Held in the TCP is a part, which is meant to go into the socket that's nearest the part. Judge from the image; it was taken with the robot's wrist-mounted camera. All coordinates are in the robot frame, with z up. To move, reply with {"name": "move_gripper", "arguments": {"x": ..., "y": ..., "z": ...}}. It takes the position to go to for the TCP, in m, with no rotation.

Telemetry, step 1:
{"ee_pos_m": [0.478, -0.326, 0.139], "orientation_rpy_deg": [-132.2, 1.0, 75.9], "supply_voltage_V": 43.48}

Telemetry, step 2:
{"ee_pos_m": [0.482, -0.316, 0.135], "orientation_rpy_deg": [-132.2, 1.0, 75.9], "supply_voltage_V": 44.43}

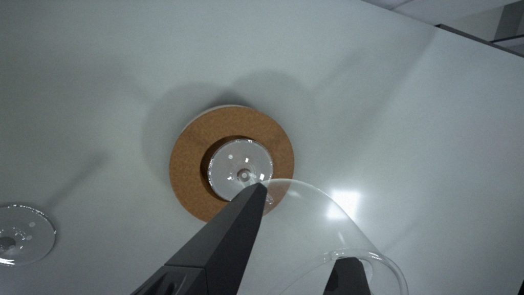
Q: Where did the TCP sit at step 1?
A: [0.478, -0.326, 0.139]

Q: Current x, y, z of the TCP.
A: [0.482, -0.316, 0.135]

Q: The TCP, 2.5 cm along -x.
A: {"name": "move_gripper", "arguments": {"x": 0.457, "y": -0.316, "z": 0.135}}

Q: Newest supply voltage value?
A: 44.43 V
